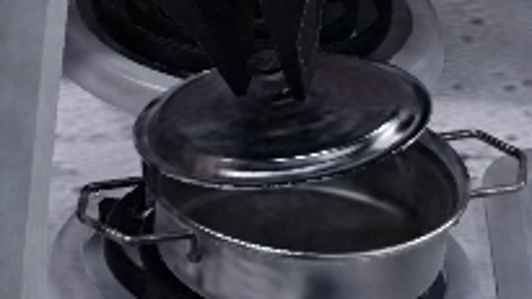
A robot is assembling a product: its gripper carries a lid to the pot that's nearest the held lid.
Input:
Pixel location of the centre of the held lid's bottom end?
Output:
(282, 121)

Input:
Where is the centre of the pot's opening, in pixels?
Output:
(306, 170)

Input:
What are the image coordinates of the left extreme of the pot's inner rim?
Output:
(148, 155)

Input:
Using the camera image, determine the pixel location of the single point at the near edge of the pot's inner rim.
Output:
(298, 251)

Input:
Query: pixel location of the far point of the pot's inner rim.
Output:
(313, 94)

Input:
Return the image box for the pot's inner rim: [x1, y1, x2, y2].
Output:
[149, 93, 462, 252]

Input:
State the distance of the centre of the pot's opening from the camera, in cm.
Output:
160.9 cm

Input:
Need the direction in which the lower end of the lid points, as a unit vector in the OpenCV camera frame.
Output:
[0.14, 0.90, 0.42]

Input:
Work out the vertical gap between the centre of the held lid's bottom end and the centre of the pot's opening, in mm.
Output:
11.7 mm

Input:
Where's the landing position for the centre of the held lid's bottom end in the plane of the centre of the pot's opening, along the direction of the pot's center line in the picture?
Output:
(279, 155)

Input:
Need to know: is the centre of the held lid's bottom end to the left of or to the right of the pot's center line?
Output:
left

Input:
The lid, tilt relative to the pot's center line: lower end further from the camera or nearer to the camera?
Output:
nearer

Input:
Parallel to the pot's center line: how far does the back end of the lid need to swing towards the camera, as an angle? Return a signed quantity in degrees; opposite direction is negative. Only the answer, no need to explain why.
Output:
3

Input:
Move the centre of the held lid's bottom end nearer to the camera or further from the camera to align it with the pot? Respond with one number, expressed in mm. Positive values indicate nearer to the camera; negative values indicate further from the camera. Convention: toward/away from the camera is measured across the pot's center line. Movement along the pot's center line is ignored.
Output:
7.9

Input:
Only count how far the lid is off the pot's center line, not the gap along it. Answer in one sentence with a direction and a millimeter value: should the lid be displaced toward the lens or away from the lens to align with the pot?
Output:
It should be displaced 7.9 mm toward the lens.

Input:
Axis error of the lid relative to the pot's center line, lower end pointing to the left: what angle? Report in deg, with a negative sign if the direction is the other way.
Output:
-11

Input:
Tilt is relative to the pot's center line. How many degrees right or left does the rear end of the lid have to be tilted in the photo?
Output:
11° right.
